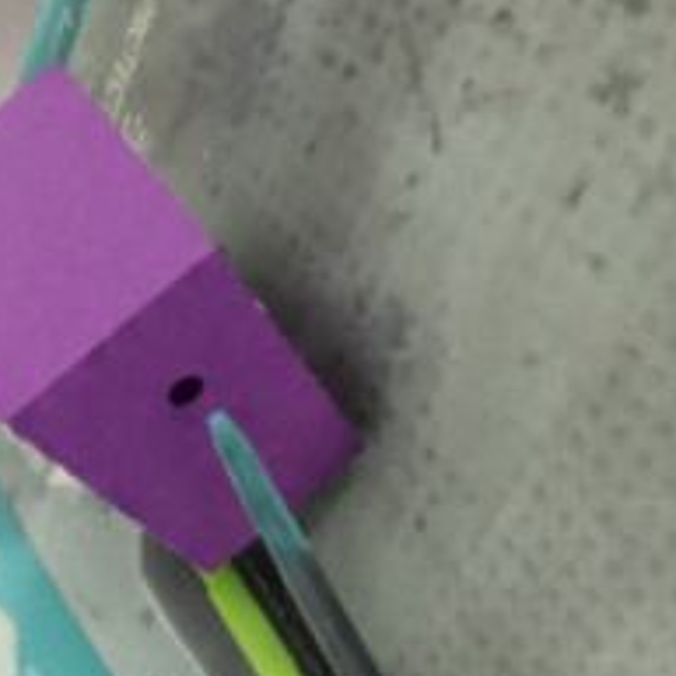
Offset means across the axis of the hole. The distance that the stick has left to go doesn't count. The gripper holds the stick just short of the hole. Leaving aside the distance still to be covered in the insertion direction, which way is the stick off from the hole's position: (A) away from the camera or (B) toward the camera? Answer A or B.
B
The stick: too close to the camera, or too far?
Too close
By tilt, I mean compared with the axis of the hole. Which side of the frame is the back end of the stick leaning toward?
Left
